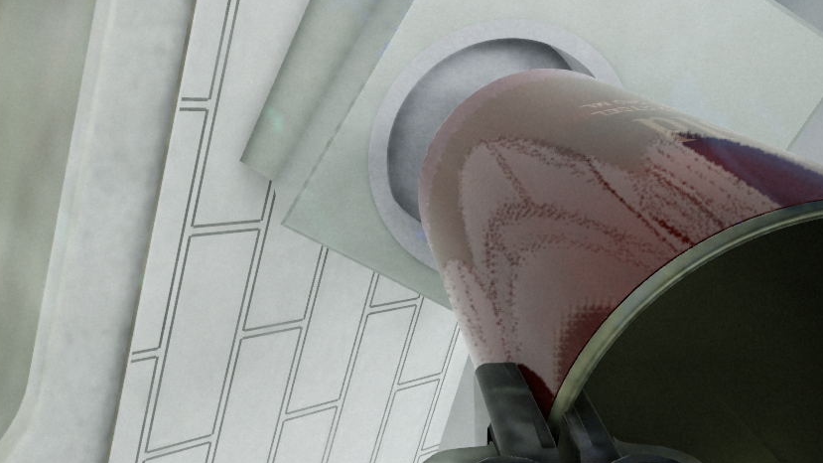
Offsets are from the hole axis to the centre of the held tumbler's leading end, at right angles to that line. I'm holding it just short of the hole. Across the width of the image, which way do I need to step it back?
To the left.

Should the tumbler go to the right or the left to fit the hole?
It should go to the left.

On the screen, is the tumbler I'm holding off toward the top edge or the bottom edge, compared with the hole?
bottom

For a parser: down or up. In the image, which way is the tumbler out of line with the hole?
down

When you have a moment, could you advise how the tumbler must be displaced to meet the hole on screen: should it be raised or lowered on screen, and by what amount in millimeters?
Raised, 2 mm
